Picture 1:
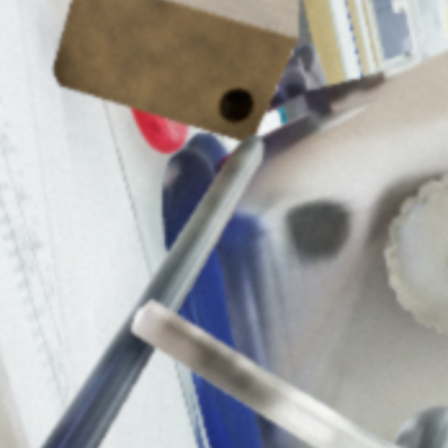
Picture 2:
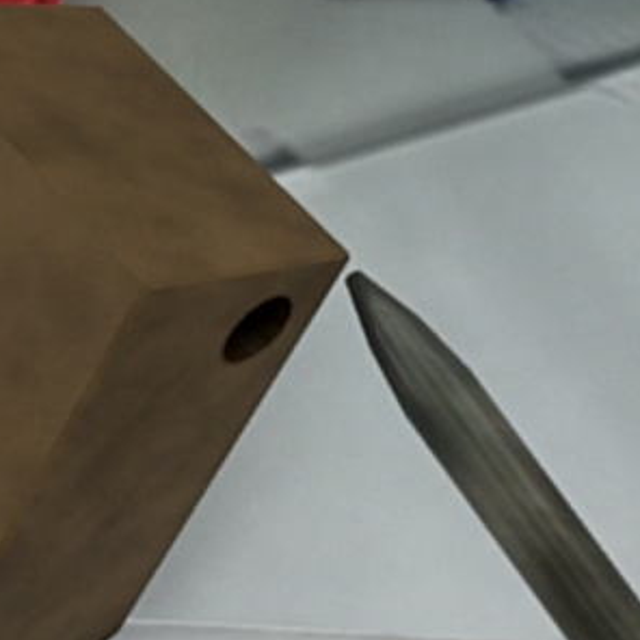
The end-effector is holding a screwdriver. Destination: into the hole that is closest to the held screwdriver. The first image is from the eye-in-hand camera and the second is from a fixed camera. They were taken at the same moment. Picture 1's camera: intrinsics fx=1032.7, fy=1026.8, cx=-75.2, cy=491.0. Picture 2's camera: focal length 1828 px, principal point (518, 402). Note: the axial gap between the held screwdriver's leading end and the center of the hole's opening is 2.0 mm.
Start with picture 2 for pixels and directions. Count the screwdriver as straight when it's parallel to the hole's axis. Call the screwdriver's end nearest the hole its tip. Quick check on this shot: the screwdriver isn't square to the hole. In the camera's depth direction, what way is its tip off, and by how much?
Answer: Toward the camera, 4°
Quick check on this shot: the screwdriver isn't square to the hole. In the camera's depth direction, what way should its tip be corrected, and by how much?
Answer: Away from the camera, 4°
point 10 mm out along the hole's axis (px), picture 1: (233, 121)
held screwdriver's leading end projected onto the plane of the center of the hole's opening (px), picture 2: (334, 257)
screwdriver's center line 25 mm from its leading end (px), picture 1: (234, 173)
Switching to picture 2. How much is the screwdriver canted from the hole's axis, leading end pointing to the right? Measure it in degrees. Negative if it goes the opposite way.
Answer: +9
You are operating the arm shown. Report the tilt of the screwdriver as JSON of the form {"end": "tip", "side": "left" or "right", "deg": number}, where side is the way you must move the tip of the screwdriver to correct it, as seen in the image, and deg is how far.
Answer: {"end": "tip", "side": "left", "deg": 9}
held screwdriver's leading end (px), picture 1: (257, 138)
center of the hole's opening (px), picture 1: (236, 105)
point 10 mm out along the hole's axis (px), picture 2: (339, 413)
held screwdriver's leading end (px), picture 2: (351, 274)
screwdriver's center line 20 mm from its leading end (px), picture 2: (491, 472)
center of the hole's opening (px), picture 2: (258, 329)
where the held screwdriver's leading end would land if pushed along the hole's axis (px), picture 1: (257, 135)
